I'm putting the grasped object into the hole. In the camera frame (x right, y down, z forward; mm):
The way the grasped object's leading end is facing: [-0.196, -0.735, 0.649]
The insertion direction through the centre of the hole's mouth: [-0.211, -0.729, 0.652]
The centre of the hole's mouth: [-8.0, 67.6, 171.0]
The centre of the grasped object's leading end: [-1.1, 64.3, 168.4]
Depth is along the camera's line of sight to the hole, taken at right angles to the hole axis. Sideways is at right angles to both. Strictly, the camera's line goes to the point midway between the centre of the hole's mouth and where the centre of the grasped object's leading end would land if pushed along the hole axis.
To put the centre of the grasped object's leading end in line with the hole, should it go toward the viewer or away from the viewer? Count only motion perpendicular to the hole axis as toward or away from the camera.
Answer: away
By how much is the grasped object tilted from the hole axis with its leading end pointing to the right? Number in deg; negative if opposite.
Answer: 0.9
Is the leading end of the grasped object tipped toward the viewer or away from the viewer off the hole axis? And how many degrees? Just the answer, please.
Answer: 0.3° toward
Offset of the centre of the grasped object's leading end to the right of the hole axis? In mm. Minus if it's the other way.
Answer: 7
